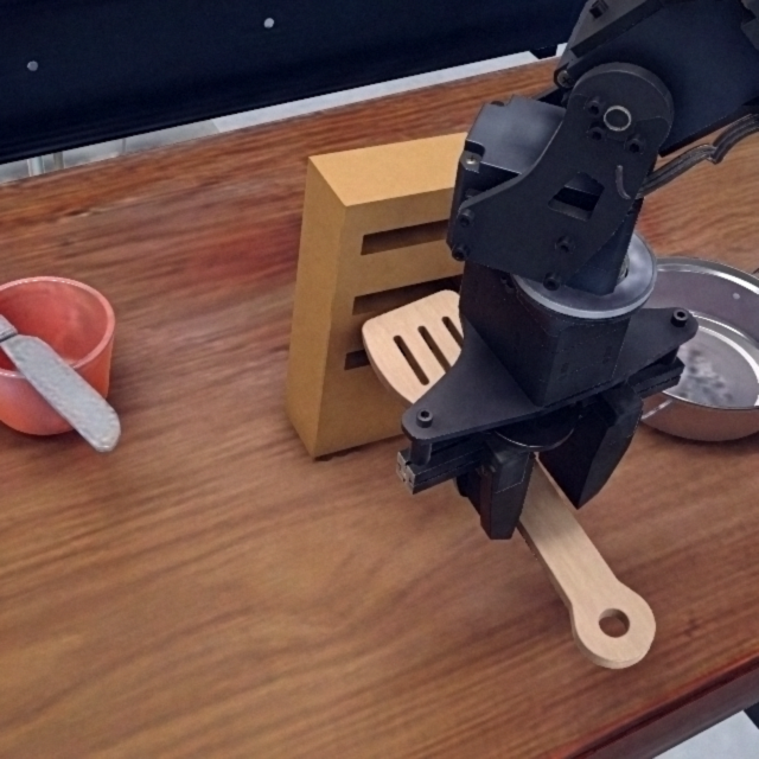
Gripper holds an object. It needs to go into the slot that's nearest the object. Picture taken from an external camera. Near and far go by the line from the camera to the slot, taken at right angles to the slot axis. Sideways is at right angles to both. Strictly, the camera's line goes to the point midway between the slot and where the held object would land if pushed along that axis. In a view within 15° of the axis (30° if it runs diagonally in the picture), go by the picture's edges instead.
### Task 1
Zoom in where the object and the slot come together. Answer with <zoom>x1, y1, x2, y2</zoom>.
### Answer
<zoom>190, 180, 620, 610</zoom>
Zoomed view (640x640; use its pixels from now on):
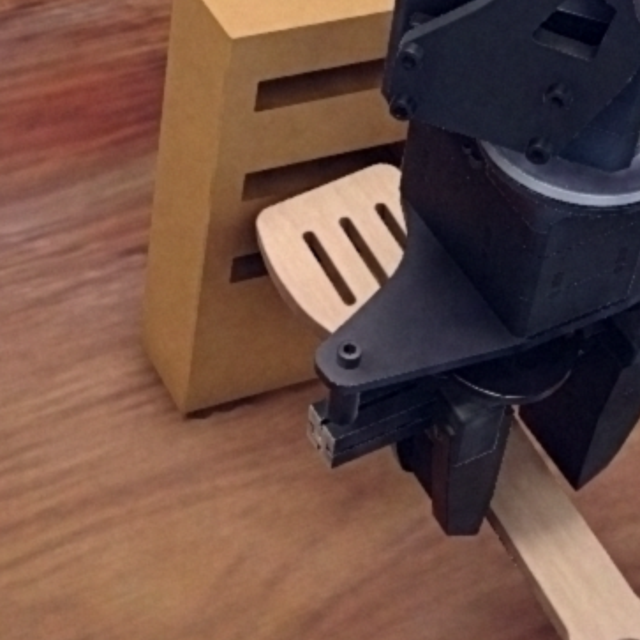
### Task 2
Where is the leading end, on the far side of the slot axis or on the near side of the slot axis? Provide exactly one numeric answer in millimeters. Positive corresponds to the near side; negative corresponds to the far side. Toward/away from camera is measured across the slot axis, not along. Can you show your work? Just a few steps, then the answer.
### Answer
Leading end at (319, 193), slot at (324, 170)
Gap along the axis ≈ 1.1 mm
Pushed straight in, it lands at (317, 191)
Its miss has a component of 12.2 px to the far side
Scale that way ≈ 2.58 px/mm
Offset = 12.2 / 2.58 = 4.7 mm
Final answer: -4.7
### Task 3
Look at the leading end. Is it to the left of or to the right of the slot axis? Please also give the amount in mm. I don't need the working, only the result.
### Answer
4.6 mm left
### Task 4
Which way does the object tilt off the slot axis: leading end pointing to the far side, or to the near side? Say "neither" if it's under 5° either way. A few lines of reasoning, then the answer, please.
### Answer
Leading end at (319, 193)
50 mm back along its center line: (416, 342)
If it were straight, that would be at (415, 326)
The difference has a component of 14.8 px to the far side
At about 2.4 px/mm, that's 14.8 / 2.4 = 6.2 mm
Its tail end leans asin(6.2 / 50) = 7° that way, so its leading end points to the near side
Final answer: Near side
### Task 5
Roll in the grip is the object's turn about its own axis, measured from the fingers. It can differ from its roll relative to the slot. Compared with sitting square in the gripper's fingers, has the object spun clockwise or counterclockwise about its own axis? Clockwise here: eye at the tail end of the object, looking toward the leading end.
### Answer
Counterclockwise
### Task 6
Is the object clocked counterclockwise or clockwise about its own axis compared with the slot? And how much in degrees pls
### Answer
13° counterclockwise
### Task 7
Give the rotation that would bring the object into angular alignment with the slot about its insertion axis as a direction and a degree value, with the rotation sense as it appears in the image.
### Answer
clockwise 13 deg
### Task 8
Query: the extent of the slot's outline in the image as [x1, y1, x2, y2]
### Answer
[240, 139, 406, 202]
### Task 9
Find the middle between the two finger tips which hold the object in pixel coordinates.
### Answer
(498, 476)
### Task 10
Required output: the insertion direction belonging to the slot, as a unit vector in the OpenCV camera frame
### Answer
[-0.44, -0.66, 0.61]
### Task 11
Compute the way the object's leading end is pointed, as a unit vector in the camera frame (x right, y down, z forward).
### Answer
[-0.45, -0.73, 0.51]
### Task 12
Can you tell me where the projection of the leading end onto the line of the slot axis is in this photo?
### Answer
(326, 173)
